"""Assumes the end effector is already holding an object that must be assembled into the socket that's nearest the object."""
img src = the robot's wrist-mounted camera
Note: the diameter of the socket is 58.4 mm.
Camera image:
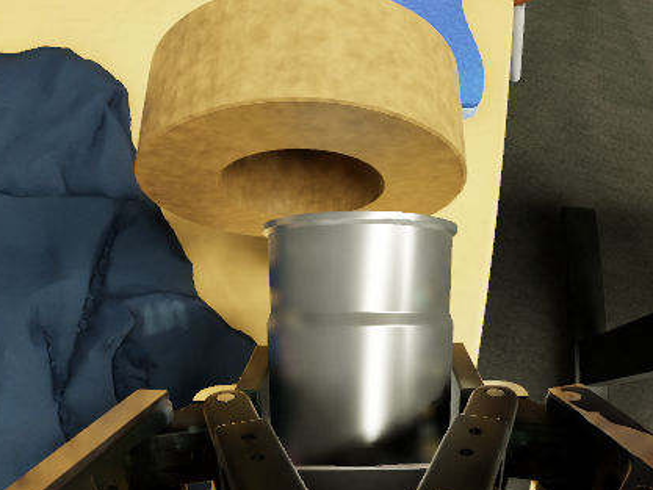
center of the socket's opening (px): [300, 187]
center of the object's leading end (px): [360, 227]
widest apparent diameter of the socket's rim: 169 px
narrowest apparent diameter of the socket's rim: 68 px
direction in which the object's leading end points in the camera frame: [0.00, -1.00, -0.05]
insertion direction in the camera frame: [0.00, -0.99, 0.16]
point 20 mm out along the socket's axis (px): [299, 241]

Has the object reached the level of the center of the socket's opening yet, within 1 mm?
no
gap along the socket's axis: 23.2 mm
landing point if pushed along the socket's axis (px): [359, 157]

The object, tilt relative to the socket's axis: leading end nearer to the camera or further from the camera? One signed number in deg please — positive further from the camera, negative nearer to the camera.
-12

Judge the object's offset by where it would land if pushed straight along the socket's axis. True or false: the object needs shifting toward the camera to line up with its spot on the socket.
False

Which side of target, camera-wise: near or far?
Near.

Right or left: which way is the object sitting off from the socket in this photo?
right

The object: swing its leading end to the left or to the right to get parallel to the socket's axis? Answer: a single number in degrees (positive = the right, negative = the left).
0

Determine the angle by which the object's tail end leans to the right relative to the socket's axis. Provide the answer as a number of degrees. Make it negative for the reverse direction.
0
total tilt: 12 degrees
